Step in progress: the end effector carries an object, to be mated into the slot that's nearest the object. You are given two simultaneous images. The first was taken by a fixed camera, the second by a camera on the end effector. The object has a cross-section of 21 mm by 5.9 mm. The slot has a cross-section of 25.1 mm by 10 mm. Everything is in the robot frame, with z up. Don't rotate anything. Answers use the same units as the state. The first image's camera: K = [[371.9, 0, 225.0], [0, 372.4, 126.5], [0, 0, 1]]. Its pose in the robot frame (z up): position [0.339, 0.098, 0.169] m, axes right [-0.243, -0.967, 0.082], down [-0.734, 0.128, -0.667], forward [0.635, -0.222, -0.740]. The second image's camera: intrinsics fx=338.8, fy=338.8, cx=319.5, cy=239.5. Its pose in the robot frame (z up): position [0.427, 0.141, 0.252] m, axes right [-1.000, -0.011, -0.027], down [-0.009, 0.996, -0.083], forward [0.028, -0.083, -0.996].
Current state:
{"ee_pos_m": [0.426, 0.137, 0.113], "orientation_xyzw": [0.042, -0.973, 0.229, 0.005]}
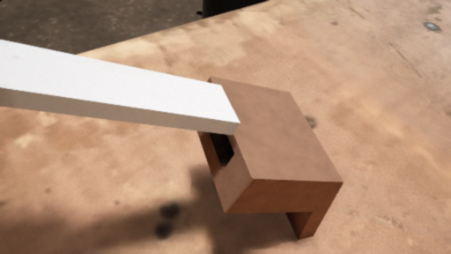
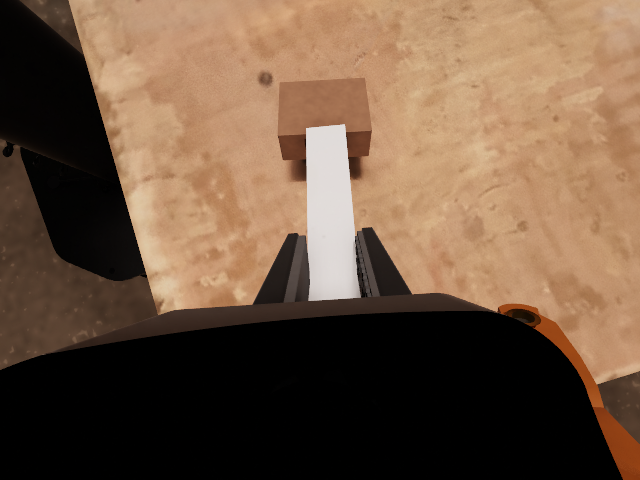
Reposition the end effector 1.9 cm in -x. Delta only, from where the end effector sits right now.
[-0.019, 0.000, 0.000]
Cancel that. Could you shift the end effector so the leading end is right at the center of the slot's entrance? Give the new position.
[0.426, 0.139, 0.097]
